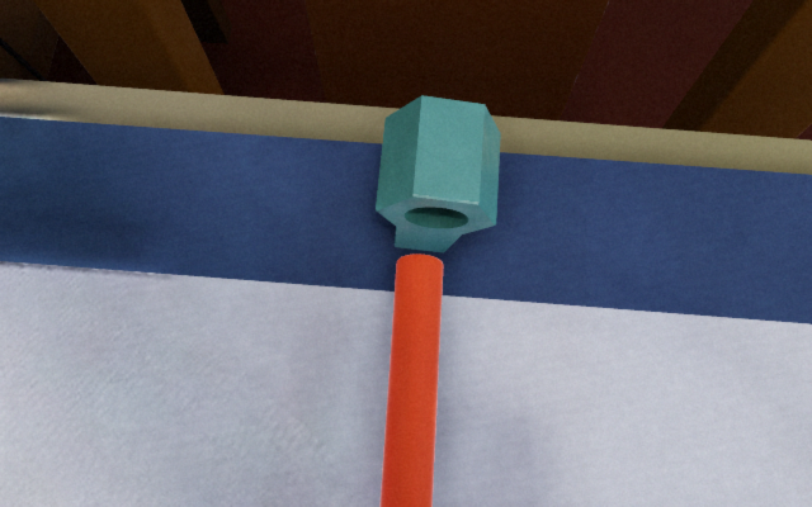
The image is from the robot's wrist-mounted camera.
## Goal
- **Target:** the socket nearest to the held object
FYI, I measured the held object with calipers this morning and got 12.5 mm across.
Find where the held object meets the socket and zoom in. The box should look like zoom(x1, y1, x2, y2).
zoom(270, 180, 540, 450)
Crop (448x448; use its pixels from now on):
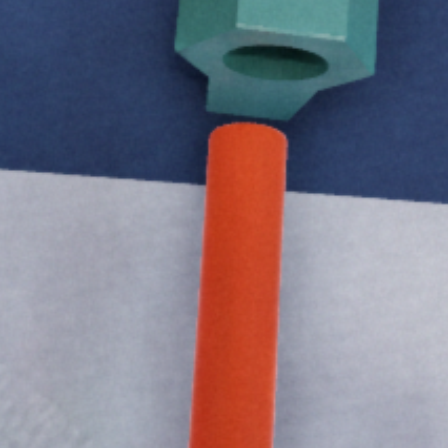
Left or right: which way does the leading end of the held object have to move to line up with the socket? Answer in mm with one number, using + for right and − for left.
3
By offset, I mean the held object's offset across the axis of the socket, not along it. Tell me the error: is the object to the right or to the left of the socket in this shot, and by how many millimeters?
To the left, 3 millimeters
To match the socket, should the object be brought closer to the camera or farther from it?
Closer
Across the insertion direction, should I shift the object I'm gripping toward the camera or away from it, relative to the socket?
I should shift it toward the camera.
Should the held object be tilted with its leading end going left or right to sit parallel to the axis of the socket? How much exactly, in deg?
right, 2°
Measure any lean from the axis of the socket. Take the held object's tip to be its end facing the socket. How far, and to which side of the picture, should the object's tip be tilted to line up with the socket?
2° to the right
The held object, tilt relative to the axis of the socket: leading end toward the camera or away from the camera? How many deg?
away, 5°
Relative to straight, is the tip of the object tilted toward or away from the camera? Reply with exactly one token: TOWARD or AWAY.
AWAY
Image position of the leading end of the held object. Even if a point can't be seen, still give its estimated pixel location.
x=248, y=134
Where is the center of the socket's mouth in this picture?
x=275, y=63
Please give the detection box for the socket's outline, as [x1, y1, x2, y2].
[221, 45, 328, 80]
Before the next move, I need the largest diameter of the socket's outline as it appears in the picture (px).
107 px
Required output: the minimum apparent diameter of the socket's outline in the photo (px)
35 px
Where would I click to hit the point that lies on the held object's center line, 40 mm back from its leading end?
x=233, y=390
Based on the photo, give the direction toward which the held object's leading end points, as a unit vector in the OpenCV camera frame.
[0.06, -0.94, 0.34]
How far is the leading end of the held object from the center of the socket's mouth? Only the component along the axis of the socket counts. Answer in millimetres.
11 mm
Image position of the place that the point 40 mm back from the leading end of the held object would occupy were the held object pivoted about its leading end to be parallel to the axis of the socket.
x=226, y=391
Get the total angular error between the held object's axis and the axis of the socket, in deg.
5°
